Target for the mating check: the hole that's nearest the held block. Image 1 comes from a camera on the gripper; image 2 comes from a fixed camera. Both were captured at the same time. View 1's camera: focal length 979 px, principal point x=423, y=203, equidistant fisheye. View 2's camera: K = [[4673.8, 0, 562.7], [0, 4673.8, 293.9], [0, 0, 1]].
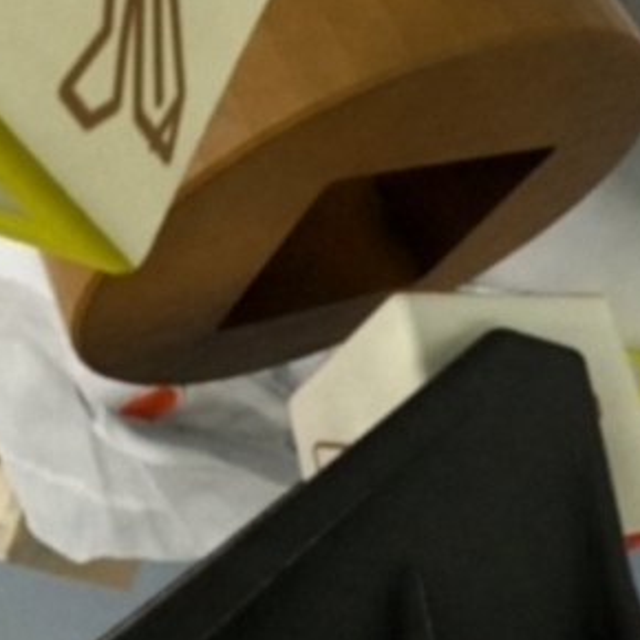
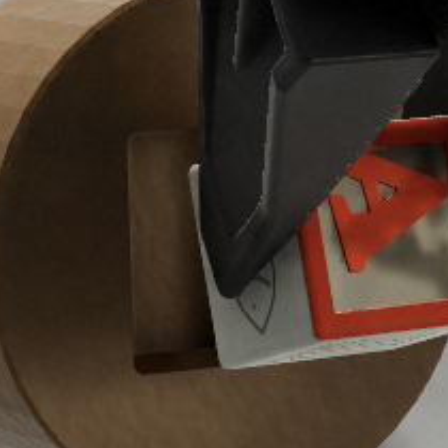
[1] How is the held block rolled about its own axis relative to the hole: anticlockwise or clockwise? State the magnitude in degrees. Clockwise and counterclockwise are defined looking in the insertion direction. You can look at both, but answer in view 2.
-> anticlockwise, 0.9°
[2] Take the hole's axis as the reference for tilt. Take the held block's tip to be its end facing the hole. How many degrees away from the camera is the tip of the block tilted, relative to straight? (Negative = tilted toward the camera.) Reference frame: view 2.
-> 4.2°
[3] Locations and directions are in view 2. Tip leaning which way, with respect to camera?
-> Away from the camera.
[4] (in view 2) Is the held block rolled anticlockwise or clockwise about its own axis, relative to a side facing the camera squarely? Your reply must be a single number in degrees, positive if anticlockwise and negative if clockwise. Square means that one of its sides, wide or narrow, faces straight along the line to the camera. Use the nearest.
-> -9.3
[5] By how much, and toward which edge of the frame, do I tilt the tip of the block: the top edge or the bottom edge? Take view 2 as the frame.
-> 13.9° toward the top edge
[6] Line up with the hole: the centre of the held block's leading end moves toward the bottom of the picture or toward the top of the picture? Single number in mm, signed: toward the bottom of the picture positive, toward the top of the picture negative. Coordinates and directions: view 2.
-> -0.4
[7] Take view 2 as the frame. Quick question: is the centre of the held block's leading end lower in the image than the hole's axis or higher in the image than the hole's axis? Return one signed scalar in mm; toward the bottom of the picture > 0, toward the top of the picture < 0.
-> +0.4
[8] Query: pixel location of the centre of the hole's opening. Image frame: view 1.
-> x=383, y=240
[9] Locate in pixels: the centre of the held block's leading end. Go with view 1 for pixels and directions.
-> x=442, y=346
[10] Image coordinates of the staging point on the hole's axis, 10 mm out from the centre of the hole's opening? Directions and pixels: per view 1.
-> x=418, y=309
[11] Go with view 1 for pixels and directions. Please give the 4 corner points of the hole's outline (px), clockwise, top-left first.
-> x=327, y=180, x=560, y=144, x=421, y=281, x=212, y=333
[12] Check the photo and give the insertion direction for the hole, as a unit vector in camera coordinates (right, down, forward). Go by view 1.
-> [-0.44, -0.83, 0.33]
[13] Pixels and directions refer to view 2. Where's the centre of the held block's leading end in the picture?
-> x=291, y=259
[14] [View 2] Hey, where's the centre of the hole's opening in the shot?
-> x=237, y=245
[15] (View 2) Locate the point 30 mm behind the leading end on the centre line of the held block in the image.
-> x=390, y=227
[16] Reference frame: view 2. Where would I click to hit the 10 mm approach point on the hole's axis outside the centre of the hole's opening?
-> x=270, y=252
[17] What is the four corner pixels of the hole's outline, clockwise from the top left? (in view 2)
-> x=126, y=133, x=338, y=115, x=344, y=353, x=134, y=377
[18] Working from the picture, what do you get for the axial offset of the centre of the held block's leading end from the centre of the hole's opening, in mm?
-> 15.6 mm
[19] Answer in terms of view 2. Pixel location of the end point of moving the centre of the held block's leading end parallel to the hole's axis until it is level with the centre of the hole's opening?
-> x=239, y=248
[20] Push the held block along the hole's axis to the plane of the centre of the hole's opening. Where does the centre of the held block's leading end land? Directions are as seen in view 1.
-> x=387, y=239
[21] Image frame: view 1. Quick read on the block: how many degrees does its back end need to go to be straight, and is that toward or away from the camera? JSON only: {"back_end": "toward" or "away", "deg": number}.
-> {"back_end": "away", "deg": 9.2}
